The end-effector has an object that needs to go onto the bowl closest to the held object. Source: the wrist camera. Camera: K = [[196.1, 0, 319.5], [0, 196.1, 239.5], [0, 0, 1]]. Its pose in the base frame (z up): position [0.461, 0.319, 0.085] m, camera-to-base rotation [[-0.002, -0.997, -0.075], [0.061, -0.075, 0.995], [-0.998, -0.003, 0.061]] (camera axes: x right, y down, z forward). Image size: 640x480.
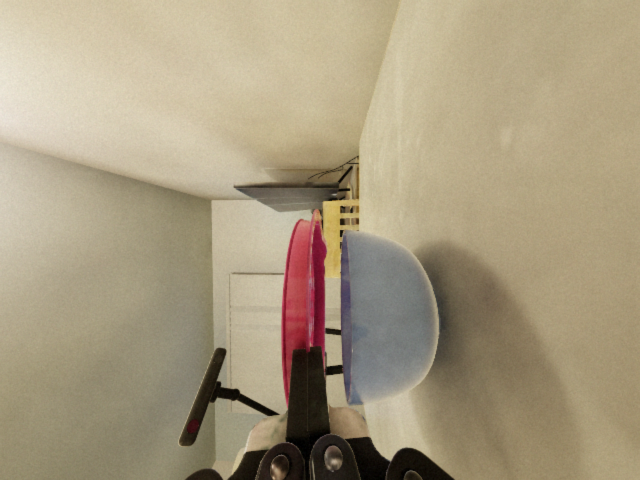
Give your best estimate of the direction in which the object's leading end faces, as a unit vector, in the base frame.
[0.04, -0.01, -1.00]
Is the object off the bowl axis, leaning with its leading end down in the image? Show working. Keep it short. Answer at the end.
Leading end at (327, 305)
20 mm back along its center line: (305, 305)
If it were straight, that would be at (305, 305)
The difference has a component of 0.7 px down in the image
At about 1.15 px/mm, that's 0.7 / 1.15 = 0.6 mm
Its tail end leans asin(0.6 / 20) = 2° that way, so its leading end points up in the image
Answer: No
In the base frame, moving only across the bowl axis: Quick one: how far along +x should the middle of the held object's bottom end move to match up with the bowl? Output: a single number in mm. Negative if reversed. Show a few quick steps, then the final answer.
Move down in the image ≈ -0.2 mm, along [-0.92, -0.39, 0.00]
Move farther from the camera ≈ 13.6 mm, along [-0.39, 0.92, 0.00]
x: -0.2 × -0.92 + 13.6 × -0.39 = -5.1 mm
Answer: -5.1
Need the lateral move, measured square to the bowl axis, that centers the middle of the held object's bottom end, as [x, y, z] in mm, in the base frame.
[-5.1, 12.6, 0.0]
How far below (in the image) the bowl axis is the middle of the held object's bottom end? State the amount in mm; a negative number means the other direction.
0.2
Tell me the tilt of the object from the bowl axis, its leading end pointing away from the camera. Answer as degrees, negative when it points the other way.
-1
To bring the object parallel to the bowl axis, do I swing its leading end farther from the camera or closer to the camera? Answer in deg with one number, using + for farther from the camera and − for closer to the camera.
1
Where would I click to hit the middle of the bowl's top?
(343, 305)
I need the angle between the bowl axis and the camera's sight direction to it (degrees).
87 deg
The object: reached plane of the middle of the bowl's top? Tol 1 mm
No
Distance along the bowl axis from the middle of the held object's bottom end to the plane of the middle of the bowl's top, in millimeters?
15.7 mm
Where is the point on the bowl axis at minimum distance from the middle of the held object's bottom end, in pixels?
(327, 305)
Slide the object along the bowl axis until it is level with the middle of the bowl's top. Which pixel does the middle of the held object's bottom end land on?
(344, 306)
